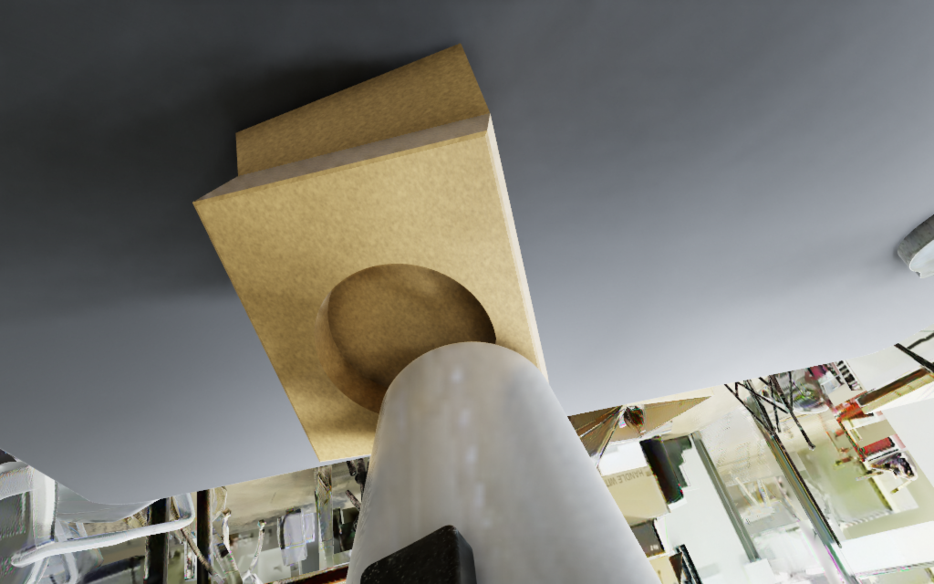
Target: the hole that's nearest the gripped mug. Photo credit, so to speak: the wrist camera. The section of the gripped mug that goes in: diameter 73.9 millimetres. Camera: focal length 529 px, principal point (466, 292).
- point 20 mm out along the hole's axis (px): (396, 376)
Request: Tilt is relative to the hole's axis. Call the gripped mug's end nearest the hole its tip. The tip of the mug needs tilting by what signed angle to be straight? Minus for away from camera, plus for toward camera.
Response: +7°
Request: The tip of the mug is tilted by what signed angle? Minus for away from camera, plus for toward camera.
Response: -7°
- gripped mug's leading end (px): (467, 417)
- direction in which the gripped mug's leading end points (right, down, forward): [-0.09, -0.36, 0.93]
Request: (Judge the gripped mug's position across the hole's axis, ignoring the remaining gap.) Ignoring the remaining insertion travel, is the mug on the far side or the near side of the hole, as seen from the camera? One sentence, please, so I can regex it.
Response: It is on the far side.
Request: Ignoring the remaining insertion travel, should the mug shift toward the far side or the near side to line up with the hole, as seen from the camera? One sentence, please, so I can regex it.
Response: It should shift toward the near side.
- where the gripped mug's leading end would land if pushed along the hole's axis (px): (469, 403)
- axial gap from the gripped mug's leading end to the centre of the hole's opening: 9.1 mm
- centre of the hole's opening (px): (405, 347)
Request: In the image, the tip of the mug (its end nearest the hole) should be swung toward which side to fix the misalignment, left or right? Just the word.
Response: right
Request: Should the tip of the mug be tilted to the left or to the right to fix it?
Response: The tip should be tilted to the right.
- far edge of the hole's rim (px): (394, 417)
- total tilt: 11°
